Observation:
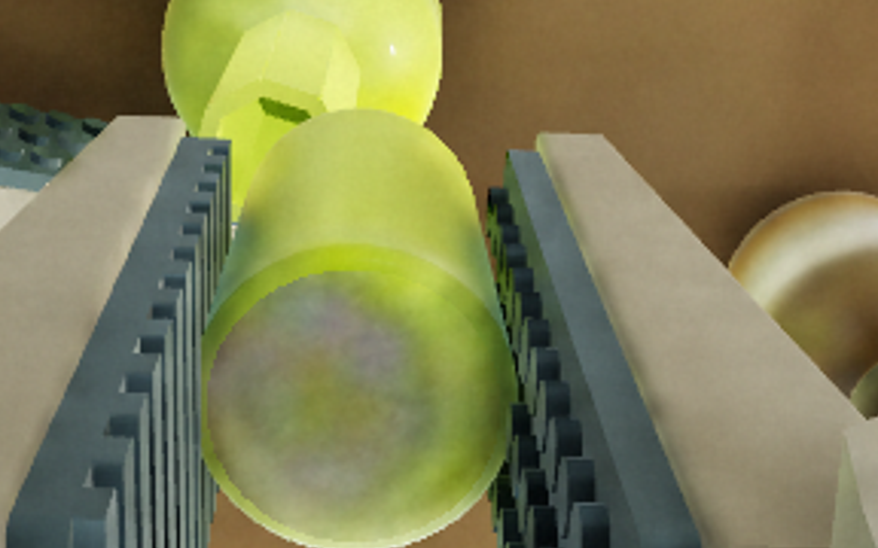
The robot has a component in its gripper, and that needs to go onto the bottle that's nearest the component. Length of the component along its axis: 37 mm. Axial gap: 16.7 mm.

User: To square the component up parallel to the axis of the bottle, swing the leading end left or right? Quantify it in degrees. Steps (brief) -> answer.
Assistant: Leading end at (360, 220)
30 mm back along its center line: (355, 366)
If it were straight, that would be at (347, 372)
The difference has a component of 7.5 px right
At about 18.02 px/mm, that's 7.5 / 18.02 = 0.4 mm
Its tail end leans asin(0.4 / 30) = 1° that way, so its leading end points left
So: right, 1°
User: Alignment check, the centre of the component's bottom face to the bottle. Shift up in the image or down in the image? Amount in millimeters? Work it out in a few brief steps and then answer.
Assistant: Leading end at (360, 220), bottle at (269, 157)
Gap along the axis ≈ 16.7 mm
Pushed straight on, it lands at (365, 163)
Its miss has a component of 5.7 px down in the image
Scale that way ≈ 12.08 px/mm
Offset = 5.7 / 12.08 = 0.5 mm
So: up, 0.5 mm
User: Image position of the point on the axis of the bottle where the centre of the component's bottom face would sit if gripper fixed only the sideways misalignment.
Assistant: (252, 214)
